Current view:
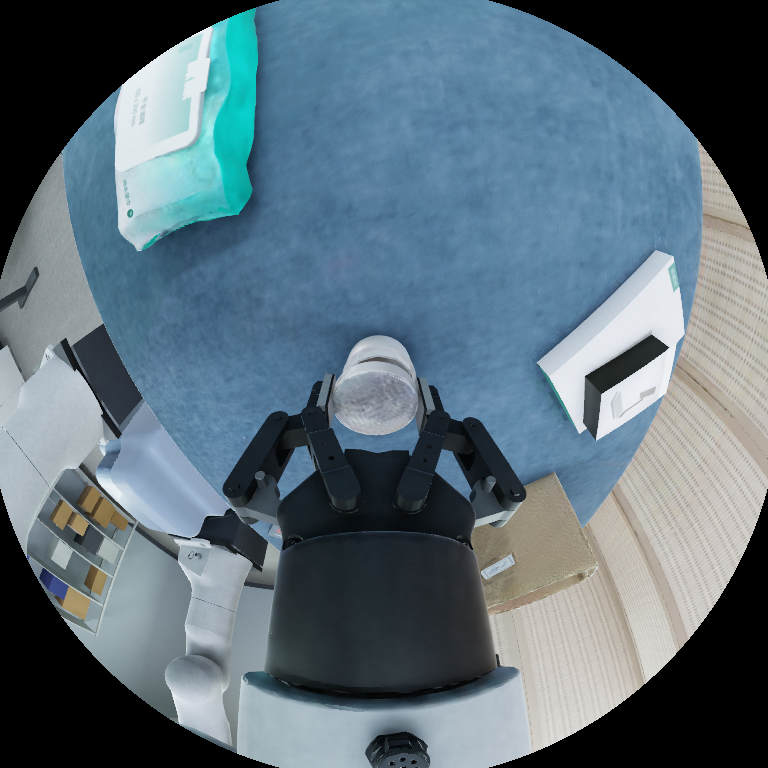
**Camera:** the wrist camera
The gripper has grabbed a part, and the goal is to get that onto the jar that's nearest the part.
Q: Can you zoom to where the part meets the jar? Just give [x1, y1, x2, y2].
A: [290, 310, 450, 470]
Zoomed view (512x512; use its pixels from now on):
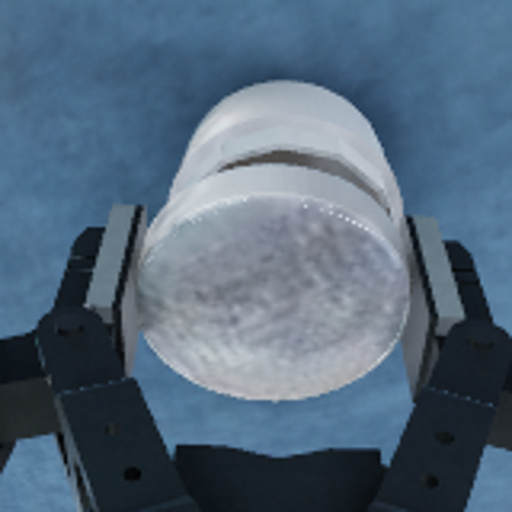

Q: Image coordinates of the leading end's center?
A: (272, 273)

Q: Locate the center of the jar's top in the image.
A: (285, 242)

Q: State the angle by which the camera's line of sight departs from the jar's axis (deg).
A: 35

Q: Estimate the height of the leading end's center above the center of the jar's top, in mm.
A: 12

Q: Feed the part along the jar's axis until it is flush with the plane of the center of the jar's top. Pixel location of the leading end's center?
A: (272, 241)

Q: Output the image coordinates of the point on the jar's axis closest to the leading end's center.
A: (285, 275)

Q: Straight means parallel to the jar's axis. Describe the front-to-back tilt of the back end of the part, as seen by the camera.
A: Leaning away from the camera

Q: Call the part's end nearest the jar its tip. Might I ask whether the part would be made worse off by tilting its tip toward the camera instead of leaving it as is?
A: Yes

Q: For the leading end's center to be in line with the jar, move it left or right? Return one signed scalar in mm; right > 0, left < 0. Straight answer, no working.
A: 3
